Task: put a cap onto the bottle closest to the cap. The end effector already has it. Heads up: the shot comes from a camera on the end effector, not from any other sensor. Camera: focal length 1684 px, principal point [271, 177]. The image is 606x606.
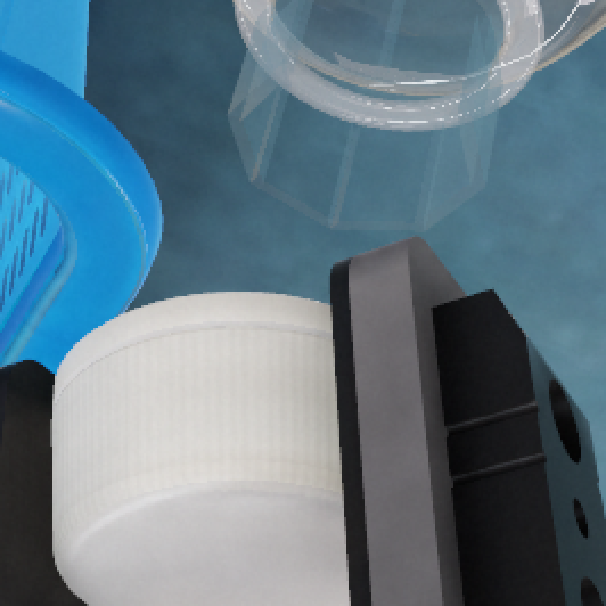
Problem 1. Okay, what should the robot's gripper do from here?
Swing the cap's back end 13 deg to the left, pivoting on its leading end. Shift the cap 5.3 mm to the right. Then push it straight on.

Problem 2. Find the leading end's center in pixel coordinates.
[236, 389]

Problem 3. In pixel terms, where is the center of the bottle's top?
[356, 151]

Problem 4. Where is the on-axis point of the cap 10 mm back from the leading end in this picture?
[237, 495]

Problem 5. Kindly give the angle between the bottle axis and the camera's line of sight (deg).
50

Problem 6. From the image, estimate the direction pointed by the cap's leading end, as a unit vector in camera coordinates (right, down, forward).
[-0.02, -0.79, 0.62]

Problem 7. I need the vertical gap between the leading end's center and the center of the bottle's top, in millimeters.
28.4

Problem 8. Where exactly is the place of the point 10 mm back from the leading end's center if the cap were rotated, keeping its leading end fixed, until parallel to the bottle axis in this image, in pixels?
[208, 491]

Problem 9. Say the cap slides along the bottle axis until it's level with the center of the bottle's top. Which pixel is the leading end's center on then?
[301, 143]
